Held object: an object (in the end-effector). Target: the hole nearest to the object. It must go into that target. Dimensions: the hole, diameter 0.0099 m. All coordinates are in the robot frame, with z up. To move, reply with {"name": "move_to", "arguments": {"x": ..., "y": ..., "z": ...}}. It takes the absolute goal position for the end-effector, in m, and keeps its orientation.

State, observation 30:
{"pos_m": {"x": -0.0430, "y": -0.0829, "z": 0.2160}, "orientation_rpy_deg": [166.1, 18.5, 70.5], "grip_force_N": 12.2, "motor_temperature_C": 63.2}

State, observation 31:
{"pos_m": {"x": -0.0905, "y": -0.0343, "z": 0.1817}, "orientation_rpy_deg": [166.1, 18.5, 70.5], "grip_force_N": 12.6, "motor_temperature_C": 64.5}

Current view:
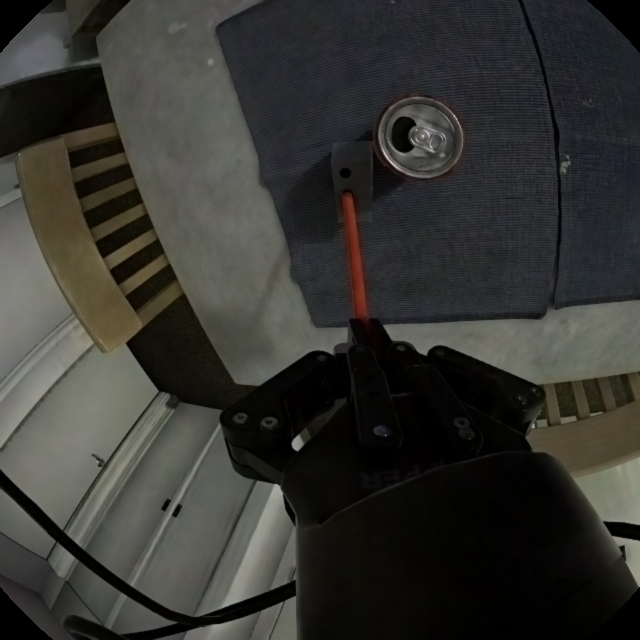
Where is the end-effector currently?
{"x": -0.0905, "y": -0.0343, "z": 0.1817}

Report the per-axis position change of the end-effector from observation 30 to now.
{"x": -0.0475, "y": 0.0486, "z": -0.0343}
